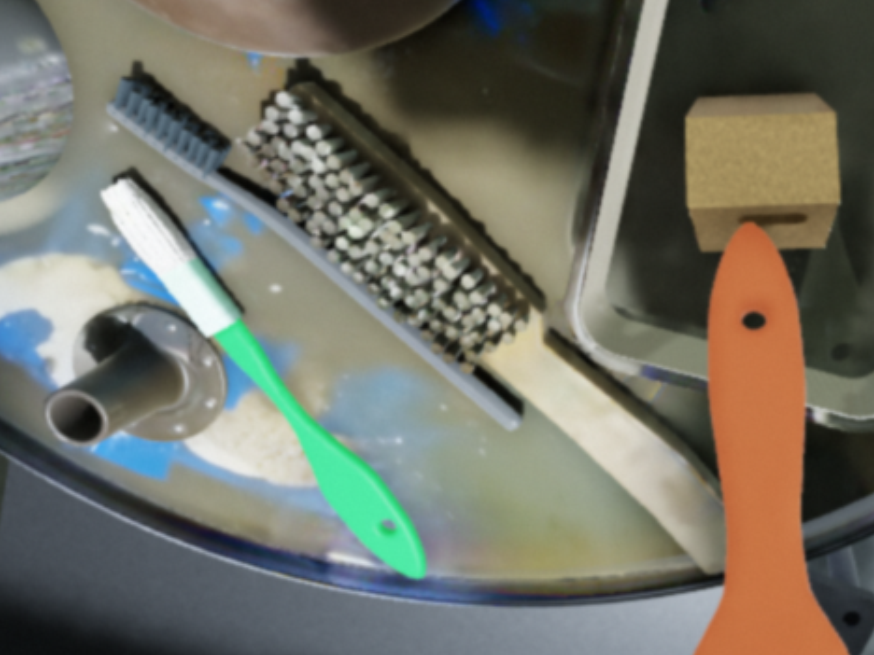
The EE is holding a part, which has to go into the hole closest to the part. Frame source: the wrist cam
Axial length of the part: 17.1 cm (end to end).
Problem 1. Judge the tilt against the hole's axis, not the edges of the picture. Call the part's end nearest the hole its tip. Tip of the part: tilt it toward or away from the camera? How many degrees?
Toward, 11.2°
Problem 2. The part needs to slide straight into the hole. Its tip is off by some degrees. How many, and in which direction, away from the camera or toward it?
11.2 degrees, away from the camera.
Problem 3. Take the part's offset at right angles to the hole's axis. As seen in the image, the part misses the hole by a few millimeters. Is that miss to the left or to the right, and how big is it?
To the left, 6.1 mm
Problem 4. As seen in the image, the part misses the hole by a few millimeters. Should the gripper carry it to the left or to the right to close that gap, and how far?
To the right, 6.1 mm
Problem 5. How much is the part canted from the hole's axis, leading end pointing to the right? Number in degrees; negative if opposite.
-0.8
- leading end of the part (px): [749, 226]
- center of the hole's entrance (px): [772, 219]
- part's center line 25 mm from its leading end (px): [753, 316]
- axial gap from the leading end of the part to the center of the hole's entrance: 1.4 mm
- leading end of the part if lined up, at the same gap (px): [773, 224]
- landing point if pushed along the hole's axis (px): [749, 220]
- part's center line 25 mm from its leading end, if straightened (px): [752, 321]
